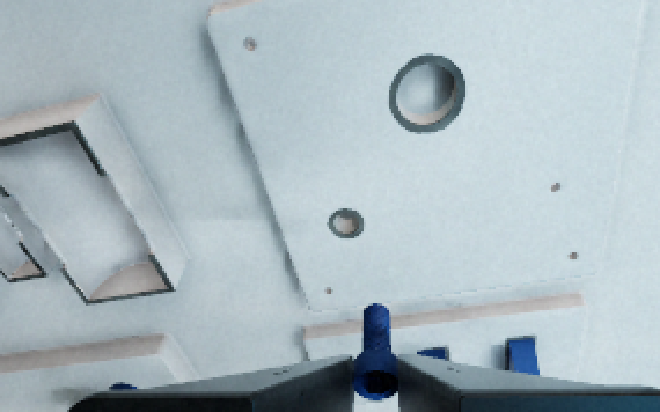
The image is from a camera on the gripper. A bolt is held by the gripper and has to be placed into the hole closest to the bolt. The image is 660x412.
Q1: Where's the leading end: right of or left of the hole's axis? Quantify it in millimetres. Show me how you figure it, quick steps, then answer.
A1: Leading end at (376, 313), hole at (346, 224)
Gap along the axis ≈ 40.1 mm
Pushed straight in, it lands at (376, 236)
Its miss has a component of 31.1 px right
Scale that way ≈ 2.83 px/mm
Offset = 31.1 / 2.83 = 11.0 mm
Final answer: right, 11.0 mm
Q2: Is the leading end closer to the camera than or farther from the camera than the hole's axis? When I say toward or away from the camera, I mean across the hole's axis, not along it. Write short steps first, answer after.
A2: Leading end at (376, 313), hole at (346, 224)
Gap along the axis ≈ 40.1 mm
Pushed straight in, it lands at (376, 236)
Its miss has a component of 11.4 px farther from the camera
Scale that way ≈ 2.4 px/mm
Offset = 11.4 / 2.4 = 4.8 mm
Final answer: farther
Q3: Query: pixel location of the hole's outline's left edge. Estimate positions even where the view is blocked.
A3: (333, 223)
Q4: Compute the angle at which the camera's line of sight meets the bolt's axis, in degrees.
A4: 42 degrees
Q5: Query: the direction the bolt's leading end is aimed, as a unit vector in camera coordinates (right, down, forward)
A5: [0.07, -0.71, 0.70]
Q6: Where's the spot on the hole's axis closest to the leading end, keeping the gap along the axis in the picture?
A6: (340, 300)
